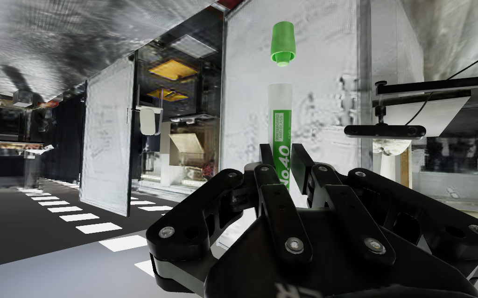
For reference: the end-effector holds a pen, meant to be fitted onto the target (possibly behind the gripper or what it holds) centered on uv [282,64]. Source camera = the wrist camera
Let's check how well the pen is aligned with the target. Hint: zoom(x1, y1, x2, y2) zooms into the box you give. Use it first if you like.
zoom(230, 40, 330, 140)
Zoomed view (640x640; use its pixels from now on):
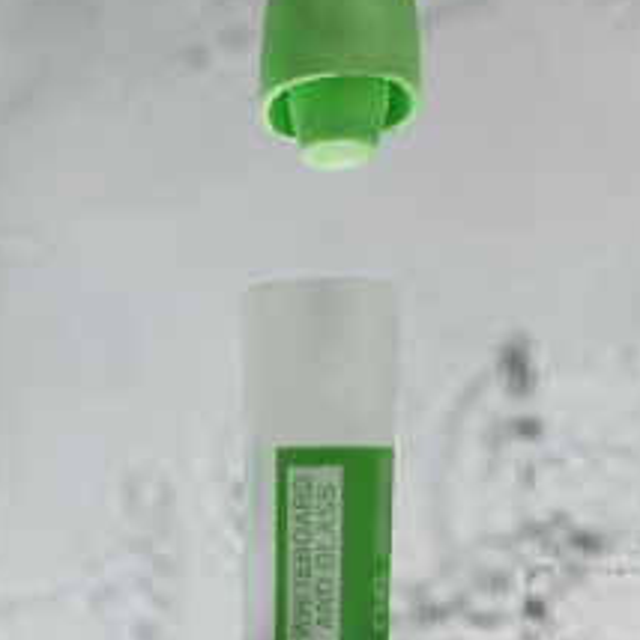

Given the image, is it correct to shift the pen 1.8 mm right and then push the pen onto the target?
No. Tilt the pen's rear end 11° toward the camera, pivoting on its leading end. Then make that move, and push it straight on.
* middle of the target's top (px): [338, 155]
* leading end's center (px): [320, 289]
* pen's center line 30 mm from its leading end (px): [316, 549]

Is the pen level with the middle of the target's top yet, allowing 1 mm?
no
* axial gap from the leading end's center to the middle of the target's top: 15.7 mm
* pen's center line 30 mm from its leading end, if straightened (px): [317, 546]
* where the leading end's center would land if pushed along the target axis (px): [322, 156]
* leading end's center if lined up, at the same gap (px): [336, 288]
